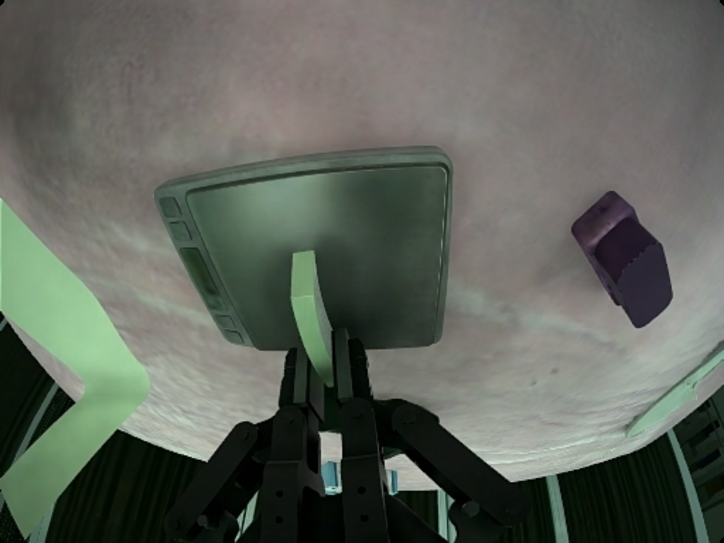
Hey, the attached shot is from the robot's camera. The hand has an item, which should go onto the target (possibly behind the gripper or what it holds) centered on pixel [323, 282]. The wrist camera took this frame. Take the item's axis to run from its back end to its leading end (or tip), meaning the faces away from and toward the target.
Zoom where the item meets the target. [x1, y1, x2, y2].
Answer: [80, 10, 530, 460]
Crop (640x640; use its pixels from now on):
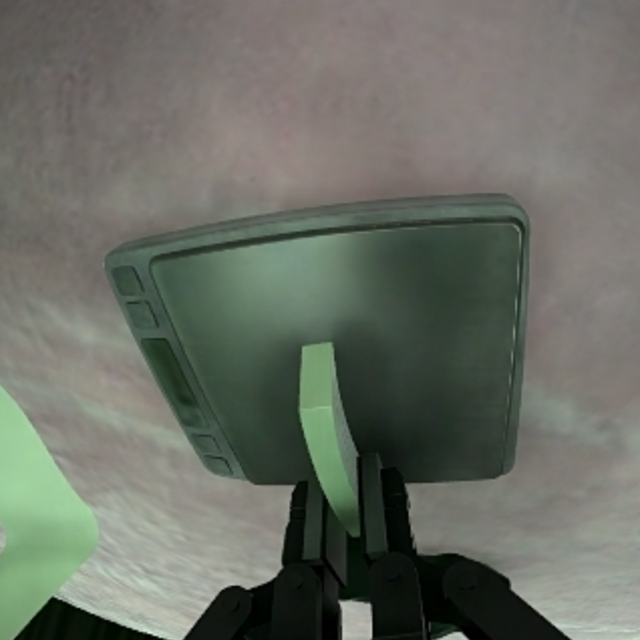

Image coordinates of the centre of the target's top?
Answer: (345, 388)

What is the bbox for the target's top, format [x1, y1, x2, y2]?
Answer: [142, 217, 527, 486]

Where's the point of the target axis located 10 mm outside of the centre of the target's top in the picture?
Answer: (341, 411)

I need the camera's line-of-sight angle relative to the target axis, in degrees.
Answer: 42°

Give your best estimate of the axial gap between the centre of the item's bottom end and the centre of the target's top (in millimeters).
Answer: 10 mm

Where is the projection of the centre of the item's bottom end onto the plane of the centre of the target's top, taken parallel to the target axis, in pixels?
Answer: (344, 410)

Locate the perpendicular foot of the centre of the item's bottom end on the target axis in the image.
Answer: (341, 411)

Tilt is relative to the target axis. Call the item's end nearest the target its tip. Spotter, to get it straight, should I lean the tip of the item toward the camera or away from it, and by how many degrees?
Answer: Away from the camera, 8°

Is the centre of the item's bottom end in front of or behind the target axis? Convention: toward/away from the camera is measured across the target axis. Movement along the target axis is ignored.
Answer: Behind

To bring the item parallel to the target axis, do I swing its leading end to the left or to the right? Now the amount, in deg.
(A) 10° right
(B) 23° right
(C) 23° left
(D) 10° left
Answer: A
